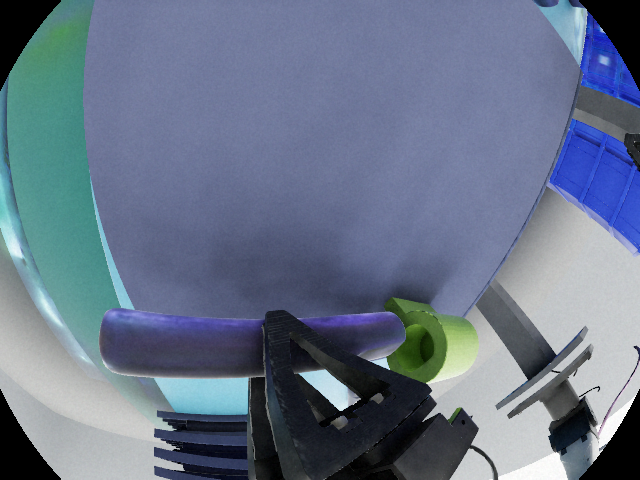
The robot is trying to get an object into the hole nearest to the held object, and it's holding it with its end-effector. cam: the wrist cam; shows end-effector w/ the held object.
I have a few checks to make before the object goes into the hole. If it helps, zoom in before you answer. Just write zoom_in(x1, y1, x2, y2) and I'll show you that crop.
zoom_in(190, 190, 480, 480)
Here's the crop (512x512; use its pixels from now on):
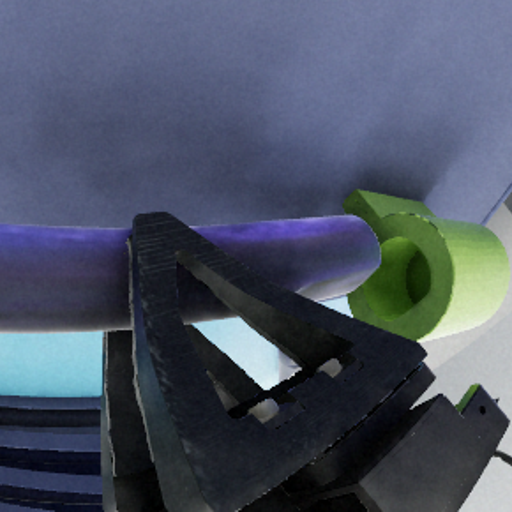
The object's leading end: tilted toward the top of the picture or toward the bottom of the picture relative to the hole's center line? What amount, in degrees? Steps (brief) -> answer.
Leading end at (351, 253)
50 mm back along its center line: (255, 268)
If it were straight, that would be at (256, 245)
The difference has a component of 23.1 px toward the bottom of the picture
At about 2.77 px/mm, that's 23.1 / 2.77 = 8.3 mm
Its tail end leans asin(8.3 / 50) = 10° that way, so its leading end points toward the top of the picture
Answer: 10 degrees up
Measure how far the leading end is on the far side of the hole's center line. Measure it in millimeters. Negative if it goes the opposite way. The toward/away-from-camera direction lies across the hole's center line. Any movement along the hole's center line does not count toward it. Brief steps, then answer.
Leading end at (351, 253), hole at (394, 279)
Gap along the axis ≈ 5.2 mm
Pushed straight in, it lands at (359, 254)
Its miss has a component of 37.0 px further from the camera
Scale that way ≈ 1.85 px/mm
Offset = 37.0 / 1.85 = 20.0 mm
Answer: 20.0
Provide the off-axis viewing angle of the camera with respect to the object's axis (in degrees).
43
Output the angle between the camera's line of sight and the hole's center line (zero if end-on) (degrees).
36
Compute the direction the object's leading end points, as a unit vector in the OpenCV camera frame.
[0.85, 0.13, 0.51]
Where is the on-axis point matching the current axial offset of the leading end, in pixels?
(387, 280)
